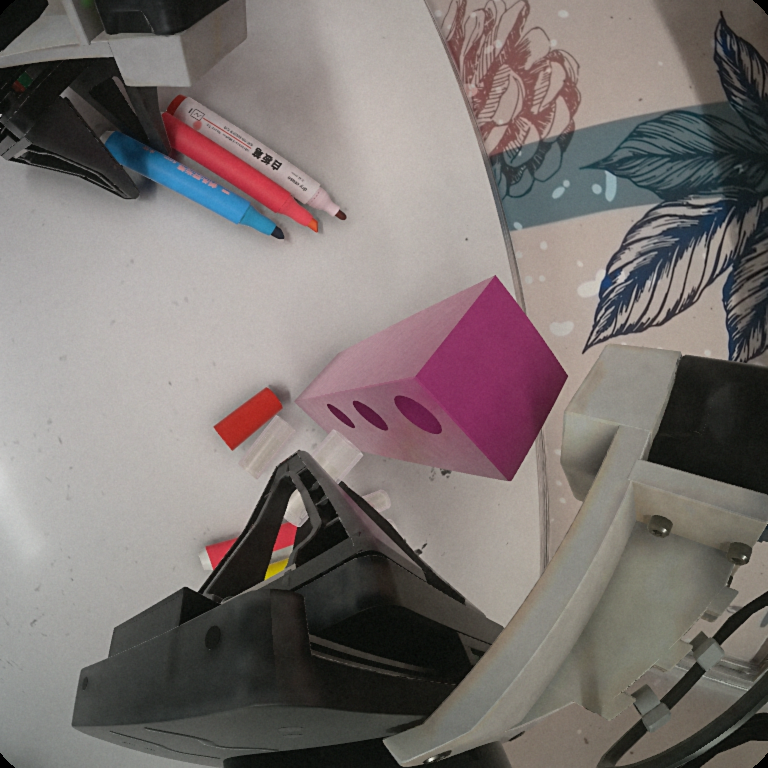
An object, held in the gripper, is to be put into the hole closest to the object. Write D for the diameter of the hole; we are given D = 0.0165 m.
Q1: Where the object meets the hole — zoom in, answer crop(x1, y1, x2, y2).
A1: crop(240, 400, 410, 570)
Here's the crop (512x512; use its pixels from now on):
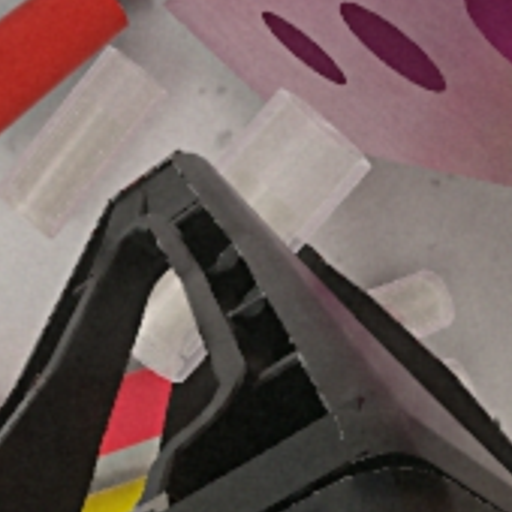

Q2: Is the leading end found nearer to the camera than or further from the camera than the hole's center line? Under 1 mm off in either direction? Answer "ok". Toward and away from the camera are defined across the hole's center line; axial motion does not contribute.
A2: Further

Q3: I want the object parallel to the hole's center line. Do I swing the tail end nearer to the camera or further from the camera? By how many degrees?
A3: Nearer, 4.2°

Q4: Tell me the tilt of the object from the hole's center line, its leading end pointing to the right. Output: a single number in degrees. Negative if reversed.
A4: 1.5

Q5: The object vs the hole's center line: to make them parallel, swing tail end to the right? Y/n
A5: Yes

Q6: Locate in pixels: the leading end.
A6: (325, 127)

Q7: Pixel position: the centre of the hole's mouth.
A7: (392, 48)

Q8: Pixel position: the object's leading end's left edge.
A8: (280, 87)

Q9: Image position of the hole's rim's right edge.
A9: (444, 91)

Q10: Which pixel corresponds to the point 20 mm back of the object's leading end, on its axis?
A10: (220, 247)

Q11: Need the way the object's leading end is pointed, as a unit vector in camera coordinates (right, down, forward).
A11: [0.64, -0.72, 0.28]

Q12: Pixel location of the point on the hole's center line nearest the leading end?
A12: (332, 120)

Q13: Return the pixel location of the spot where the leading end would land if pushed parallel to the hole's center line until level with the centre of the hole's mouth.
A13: (382, 59)

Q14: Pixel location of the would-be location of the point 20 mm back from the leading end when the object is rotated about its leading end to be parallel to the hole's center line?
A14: (223, 250)
